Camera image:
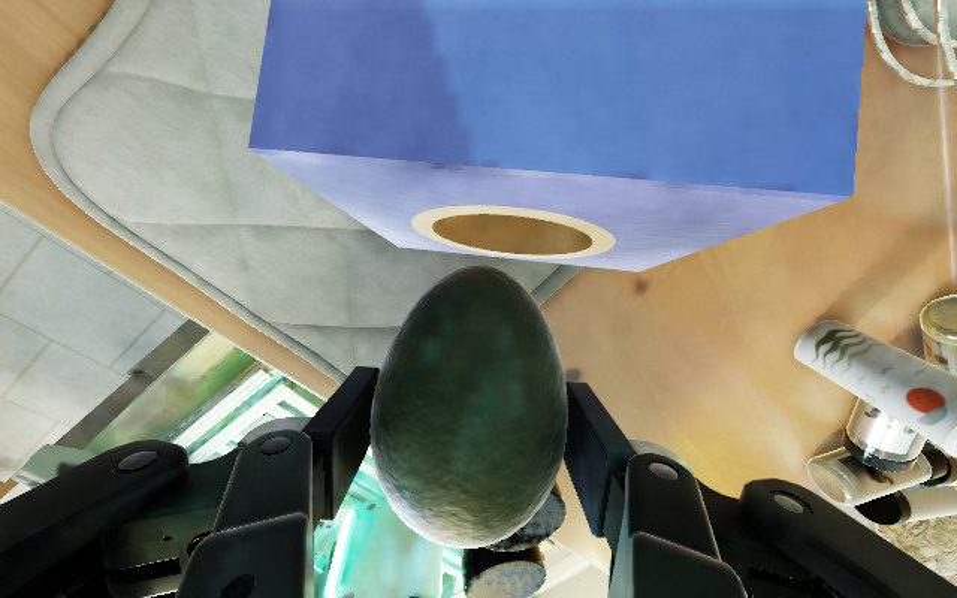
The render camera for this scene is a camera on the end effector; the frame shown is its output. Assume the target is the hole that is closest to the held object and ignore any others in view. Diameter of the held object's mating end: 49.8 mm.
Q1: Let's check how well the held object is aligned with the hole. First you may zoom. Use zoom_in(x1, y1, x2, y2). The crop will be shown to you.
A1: zoom_in(240, 48, 790, 598)
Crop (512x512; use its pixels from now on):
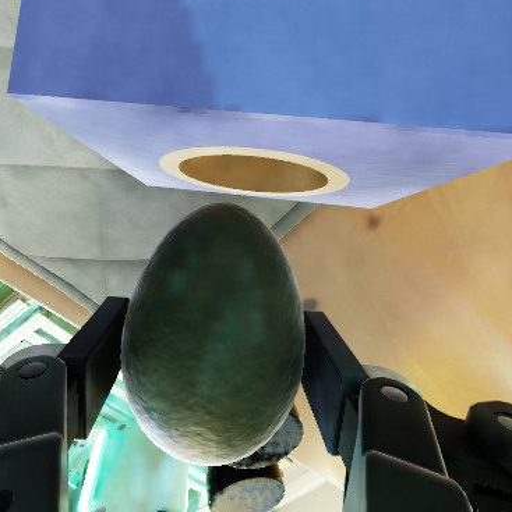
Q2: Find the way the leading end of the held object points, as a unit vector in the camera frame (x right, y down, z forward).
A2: [0.10, -0.99, 0.04]
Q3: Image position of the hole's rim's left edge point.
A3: (179, 169)
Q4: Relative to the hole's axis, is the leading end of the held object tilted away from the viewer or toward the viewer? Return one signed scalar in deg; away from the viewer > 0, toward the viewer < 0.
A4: -1
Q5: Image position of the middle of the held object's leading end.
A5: (227, 202)
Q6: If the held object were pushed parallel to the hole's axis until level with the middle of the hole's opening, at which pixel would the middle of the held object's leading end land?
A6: (230, 173)
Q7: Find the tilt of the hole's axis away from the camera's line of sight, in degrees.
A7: 77
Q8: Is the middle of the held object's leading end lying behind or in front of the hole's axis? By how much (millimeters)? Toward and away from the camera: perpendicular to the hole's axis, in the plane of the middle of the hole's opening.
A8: 2.3 mm in front
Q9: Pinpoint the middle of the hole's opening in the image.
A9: (251, 177)
